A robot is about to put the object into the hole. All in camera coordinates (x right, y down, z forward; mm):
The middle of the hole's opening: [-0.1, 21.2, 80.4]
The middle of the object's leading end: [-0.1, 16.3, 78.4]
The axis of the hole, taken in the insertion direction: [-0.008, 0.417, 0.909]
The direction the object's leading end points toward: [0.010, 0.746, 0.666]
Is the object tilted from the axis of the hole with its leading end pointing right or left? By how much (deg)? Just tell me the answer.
right, 1°
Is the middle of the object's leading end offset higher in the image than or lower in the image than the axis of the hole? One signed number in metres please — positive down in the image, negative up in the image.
-0.0037
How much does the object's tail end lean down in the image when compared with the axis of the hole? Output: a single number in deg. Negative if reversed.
-24
